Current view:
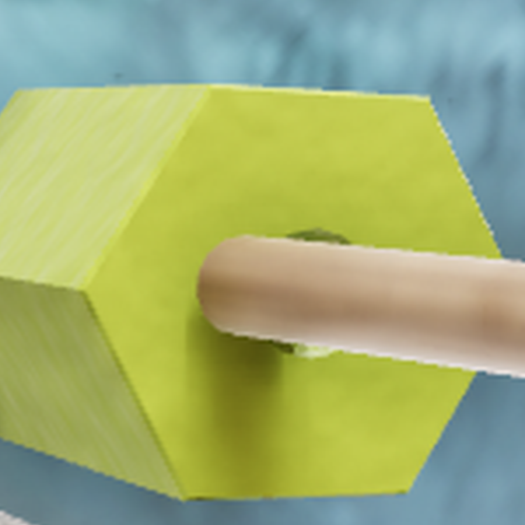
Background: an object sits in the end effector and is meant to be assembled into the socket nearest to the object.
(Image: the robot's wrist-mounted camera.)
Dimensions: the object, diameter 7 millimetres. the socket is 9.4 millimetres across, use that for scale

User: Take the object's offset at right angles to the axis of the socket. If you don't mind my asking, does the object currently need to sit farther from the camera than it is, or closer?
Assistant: farther

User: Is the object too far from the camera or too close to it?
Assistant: Too close to the camera, by 6.1 mm.

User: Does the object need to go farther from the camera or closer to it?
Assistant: Farther from the camera, by 6.1 mm.

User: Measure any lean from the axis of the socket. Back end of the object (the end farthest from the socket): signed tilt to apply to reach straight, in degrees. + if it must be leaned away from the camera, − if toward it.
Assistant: -8°

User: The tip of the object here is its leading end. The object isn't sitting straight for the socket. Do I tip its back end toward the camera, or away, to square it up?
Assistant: Toward
